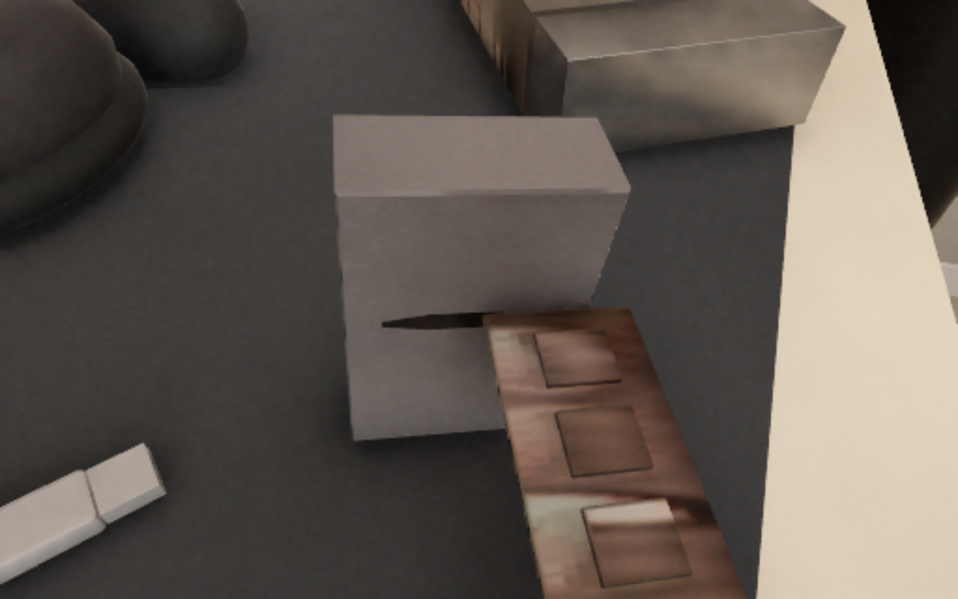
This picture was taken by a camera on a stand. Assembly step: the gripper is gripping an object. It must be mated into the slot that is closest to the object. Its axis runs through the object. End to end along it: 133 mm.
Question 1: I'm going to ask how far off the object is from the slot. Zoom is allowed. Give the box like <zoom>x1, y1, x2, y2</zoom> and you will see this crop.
<zoom>190, 9, 780, 599</zoom>
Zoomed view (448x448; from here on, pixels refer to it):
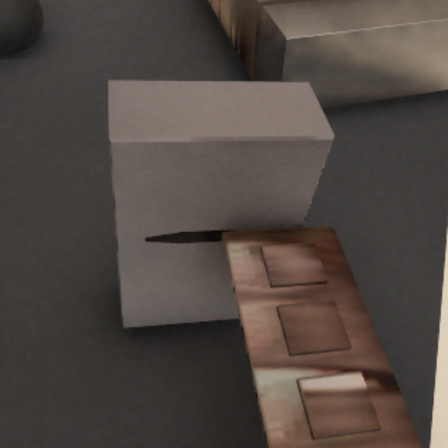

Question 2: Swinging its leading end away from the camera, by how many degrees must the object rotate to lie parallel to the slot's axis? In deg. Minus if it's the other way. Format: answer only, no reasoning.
1

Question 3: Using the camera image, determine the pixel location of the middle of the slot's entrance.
(205, 236)

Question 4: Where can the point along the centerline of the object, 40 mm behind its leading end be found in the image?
(328, 391)

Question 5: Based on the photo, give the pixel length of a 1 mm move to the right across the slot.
4.1

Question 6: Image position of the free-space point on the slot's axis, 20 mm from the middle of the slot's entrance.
(217, 307)

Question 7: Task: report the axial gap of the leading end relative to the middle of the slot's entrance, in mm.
1.7 mm

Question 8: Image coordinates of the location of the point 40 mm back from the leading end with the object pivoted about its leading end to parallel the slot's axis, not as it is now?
(327, 390)

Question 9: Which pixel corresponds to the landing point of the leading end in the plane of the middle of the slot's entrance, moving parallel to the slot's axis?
(276, 224)

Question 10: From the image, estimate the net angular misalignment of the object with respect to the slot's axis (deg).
1°
